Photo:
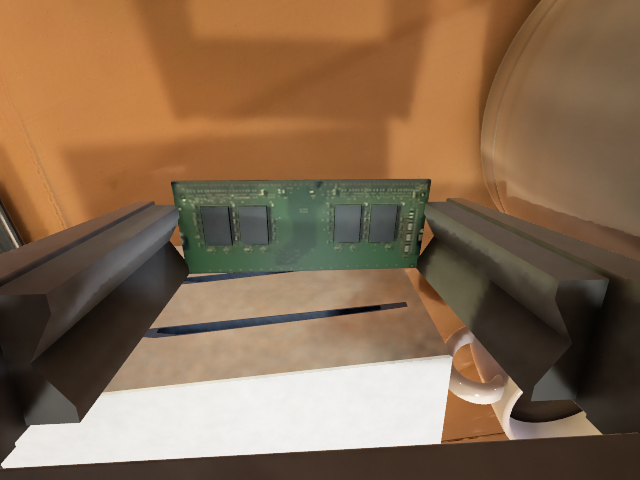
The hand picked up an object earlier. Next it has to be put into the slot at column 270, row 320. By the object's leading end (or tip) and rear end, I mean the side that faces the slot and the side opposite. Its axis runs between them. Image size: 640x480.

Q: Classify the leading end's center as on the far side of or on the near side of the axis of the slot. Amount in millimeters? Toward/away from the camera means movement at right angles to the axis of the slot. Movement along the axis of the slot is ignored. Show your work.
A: Leading end at (305, 270), slot at (270, 320)
Gap along the axis ≈ 16.8 mm
Pushed straight in, it lands at (309, 313)
Its miss has a component of 0.7 px to the far side
Scale that way ≈ 1.97 px/mm
Offset = 0.7 / 1.97 = 0.4 mm
Answer: far side, 0.4 mm
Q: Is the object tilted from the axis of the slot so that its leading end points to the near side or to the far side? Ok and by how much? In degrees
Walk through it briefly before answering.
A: If it were straight, the object would be seen about 58° from end-on
It's seen about 59° from end-on
Its rear end leans 59 - 58 = 1° to the far side, so its leading end points to the near side
Answer: near side, 1°
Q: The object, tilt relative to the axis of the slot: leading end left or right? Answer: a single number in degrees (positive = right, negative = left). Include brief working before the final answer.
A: Leading end at (305, 270)
20 mm back along its center line: (304, 209)
If it were straight, that would be at (298, 210)
The difference has a component of 6.3 px right
At about 3.54 px/mm, that's 6.3 / 3.54 = 1.8 mm
Its rear end leans asin(1.8 / 20) = 5° that way, so its leading end points left
Answer: -5
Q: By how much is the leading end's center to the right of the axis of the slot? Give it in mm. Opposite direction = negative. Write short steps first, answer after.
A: Leading end at (305, 270), slot at (270, 320)
Gap along the axis ≈ 16.8 mm
Pushed straight in, it lands at (309, 313)
Its miss has a component of 40.4 px right
Scale that way ≈ 3.08 px/mm
Offset = 40.4 / 3.08 = 13.1 mm
Answer: 13.1
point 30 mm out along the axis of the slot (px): (255, 238)
